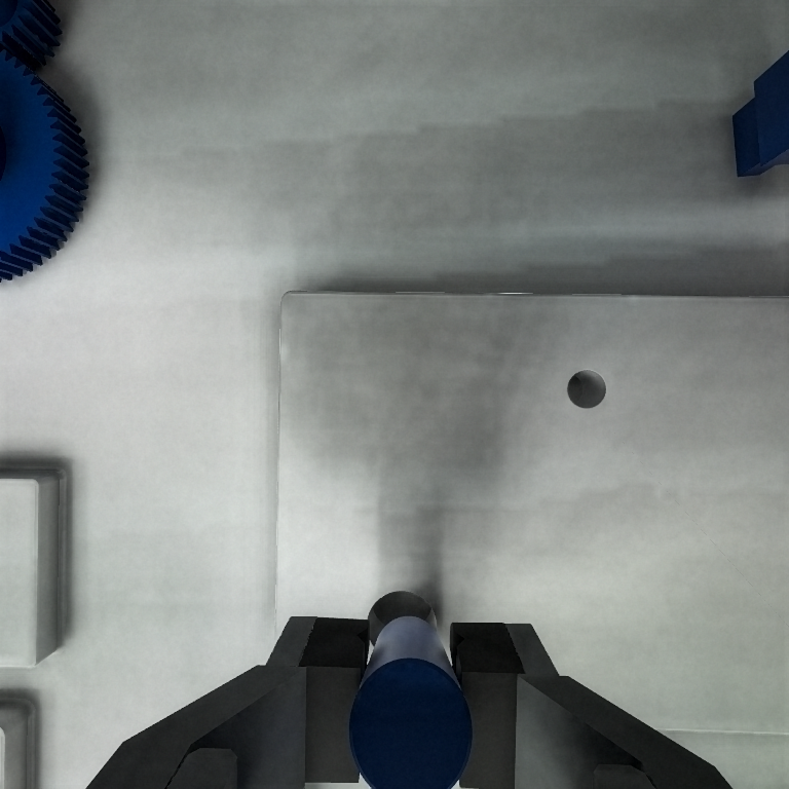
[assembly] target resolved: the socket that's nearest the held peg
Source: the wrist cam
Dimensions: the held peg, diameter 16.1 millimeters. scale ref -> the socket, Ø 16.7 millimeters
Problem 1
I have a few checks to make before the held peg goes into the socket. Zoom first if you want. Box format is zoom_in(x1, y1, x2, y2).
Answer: zoom_in(250, 459, 580, 789)
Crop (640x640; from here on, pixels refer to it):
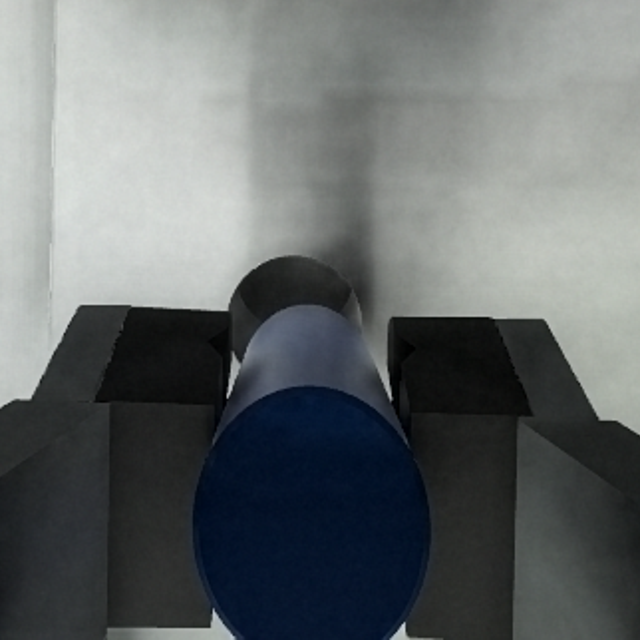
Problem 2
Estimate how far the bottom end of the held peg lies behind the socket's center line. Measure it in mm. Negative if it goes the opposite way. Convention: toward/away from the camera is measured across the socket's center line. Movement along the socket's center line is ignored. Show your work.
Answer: Leading end at (308, 378), socket at (293, 323)
Gap along the axis ≈ 4.8 mm
Pushed straight in, it lands at (307, 355)
Its miss has a component of 32.1 px away from the viewer
Scale that way ≈ 7.95 px/mm
Offset = 32.1 / 7.95 = 4.0 mm
So: +4.0
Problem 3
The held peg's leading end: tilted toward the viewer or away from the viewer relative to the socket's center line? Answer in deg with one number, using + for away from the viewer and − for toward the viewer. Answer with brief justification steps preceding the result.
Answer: Leading end at (308, 378)
30 mm back along its center line: (309, 446)
If it were straight, that would be at (311, 584)
The difference has a component of 121.7 px toward the viewer
At about 11.55 px/mm, that's 121.7 / 11.55 = 10.5 mm
Its rear end leans asin(10.5 / 30) = 20° that way, so its leading end points away from the viewer
So: +20
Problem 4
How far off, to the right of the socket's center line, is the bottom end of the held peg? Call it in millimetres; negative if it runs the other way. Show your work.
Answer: Leading end at (308, 378), socket at (293, 323)
Gap along the axis ≈ 4.8 mm
Pushed straight in, it lands at (307, 355)
Its miss has a component of 13.9 px to the right
Scale that way ≈ 7.94 px/mm
Offset = 13.9 / 7.94 = 1.8 mm
So: +1.8
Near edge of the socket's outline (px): (293, 256)
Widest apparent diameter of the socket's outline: 135 px
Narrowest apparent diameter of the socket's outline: 131 px
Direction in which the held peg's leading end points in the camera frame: [0.03, 0.35, 0.94]
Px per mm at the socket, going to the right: 7.9
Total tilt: 21°
